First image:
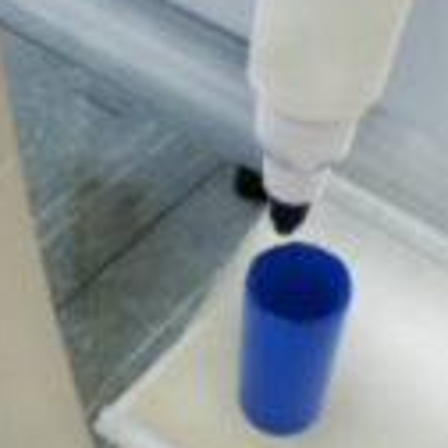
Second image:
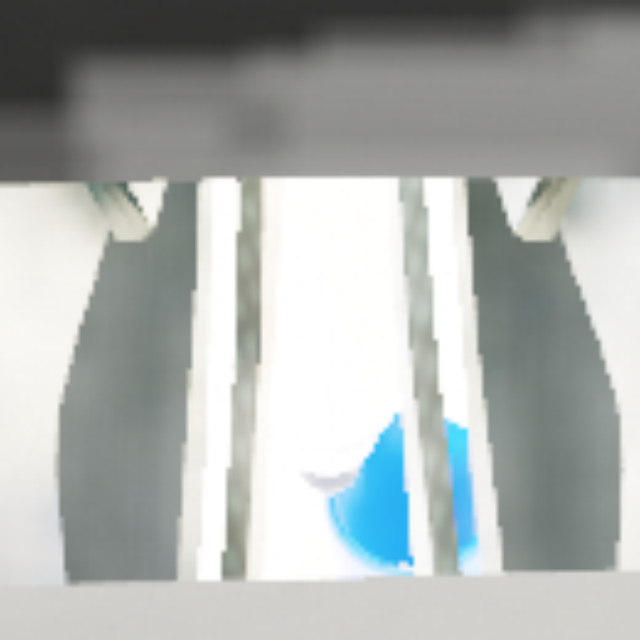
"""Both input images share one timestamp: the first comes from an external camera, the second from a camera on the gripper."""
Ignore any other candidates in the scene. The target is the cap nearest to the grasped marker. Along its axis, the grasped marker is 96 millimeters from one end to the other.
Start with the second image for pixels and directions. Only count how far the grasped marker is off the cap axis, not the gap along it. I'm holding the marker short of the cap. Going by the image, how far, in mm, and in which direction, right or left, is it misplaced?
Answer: 5 mm, left
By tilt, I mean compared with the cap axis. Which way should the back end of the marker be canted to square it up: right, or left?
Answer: It should be canted left.
